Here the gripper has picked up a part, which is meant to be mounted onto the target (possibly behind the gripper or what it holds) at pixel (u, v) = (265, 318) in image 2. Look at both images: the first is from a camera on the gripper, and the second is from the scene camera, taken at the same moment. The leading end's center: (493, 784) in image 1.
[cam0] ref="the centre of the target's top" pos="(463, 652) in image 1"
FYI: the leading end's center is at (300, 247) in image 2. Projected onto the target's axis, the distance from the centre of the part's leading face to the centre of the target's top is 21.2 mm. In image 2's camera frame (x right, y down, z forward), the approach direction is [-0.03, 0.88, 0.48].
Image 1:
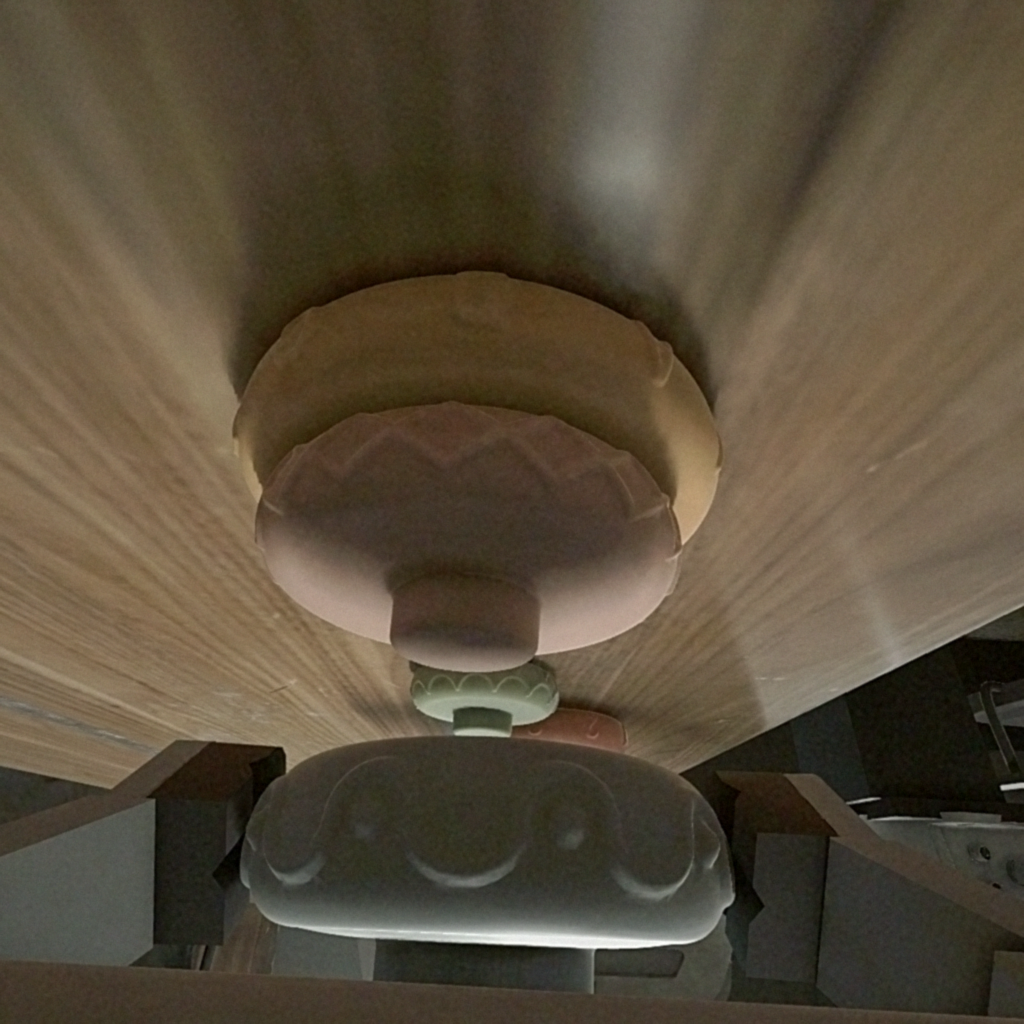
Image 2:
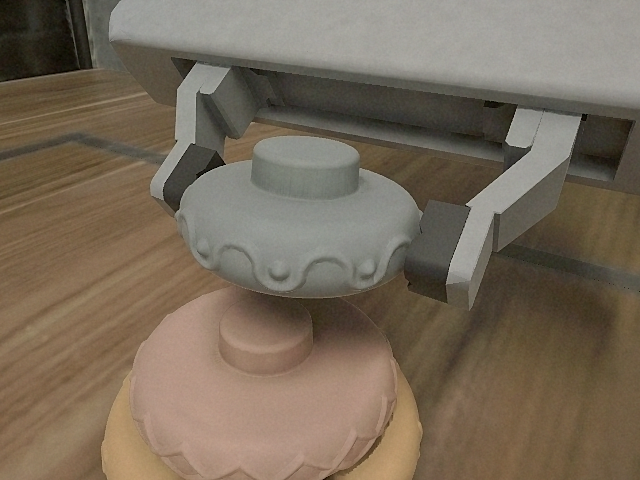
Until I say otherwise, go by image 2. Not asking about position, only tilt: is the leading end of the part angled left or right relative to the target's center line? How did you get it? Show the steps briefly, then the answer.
Leading end at (300, 247)
20 mm back along its center line: (305, 174)
If it were straight, that would be at (301, 176)
The difference has a component of 4.0 px right
At about 4.08 px/mm, that's 4.0 / 4.08 = 1.0 mm
Its tail end leans asin(1.0 / 20) = 3° that way, so its leading end points left
Answer: left
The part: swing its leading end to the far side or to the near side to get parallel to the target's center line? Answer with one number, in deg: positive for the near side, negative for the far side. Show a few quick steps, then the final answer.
If it were straight, the part would be seen about 61° from end-on
It's seen about 64° from end-on
Its tail end leans 64 - 61 = 3° to the far side, so its leading end points to the near side
Answer: -3
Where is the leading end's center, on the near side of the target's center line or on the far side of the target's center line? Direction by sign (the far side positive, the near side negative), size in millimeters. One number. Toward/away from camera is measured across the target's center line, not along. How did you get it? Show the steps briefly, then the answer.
Image 2: leading end at (300, 247), target at (265, 318)
Image 1: leading end at (493, 784), target at (463, 652)
Let g be the gap along the axis, d the offset away from image 2's camera, and s the offset to the right in image 2
s ≈ 9.3 mm
In image 2 it looks 18.1 mm out along the axis: 0.79 g + 0.61 d - 0.03 s = 18.1
In image 1 it looks 17.9 mm out along the axis: 0.95 g - 0.24 d - 0.19 s = 17.9
Solving: g = 21.3 mm, d = 2.5 mm
Answer: 2.5
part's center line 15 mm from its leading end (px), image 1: (486, 912)
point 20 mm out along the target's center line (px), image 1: (451, 779)
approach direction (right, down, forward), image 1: [0.04, -0.85, 0.53]
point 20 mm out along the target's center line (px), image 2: (264, 256)
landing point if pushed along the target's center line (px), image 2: (299, 312)
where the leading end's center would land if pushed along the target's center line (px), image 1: (501, 640)
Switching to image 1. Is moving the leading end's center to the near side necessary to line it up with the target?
no
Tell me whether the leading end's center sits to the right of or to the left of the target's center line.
right
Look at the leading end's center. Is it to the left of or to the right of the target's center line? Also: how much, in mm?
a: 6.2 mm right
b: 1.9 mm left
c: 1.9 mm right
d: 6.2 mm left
a
